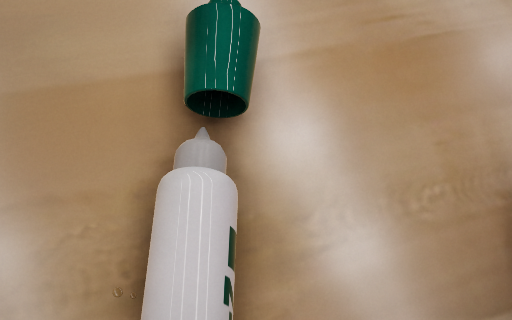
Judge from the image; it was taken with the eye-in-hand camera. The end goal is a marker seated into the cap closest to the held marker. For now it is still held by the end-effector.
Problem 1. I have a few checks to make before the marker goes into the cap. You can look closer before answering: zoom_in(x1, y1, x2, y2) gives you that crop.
zoom_in(80, 60, 340, 320)
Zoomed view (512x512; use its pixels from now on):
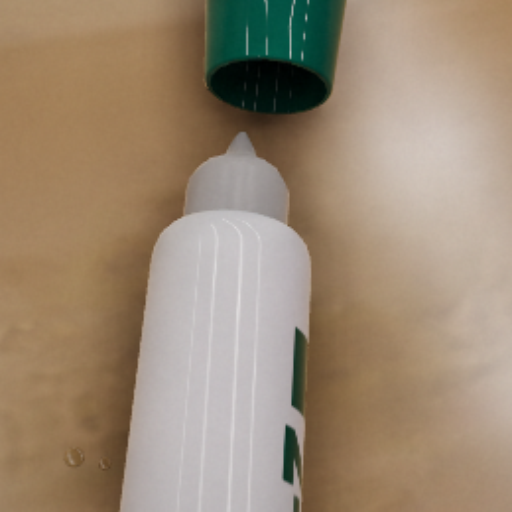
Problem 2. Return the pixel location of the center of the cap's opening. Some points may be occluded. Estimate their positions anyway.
[268, 87]
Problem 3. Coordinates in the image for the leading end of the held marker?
[242, 134]
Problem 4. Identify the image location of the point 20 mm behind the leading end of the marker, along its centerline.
[230, 284]
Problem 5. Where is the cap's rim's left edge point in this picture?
[209, 81]
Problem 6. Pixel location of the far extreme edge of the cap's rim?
[265, 112]
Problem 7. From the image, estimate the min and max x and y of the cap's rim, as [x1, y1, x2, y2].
[210, 59, 327, 113]
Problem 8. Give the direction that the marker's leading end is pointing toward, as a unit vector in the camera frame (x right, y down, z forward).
[0.02, -0.85, 0.53]
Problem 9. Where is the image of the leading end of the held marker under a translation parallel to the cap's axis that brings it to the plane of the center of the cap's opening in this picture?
[245, 100]
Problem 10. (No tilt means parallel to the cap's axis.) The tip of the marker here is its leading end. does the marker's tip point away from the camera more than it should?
yes
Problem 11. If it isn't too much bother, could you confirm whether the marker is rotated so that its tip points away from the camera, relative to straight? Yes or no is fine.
Yes
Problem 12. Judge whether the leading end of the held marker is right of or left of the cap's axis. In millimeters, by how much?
3 mm left
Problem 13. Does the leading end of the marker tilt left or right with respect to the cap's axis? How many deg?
1° left
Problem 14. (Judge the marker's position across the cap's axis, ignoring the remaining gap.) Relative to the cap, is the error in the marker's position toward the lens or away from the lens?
Away from the lens
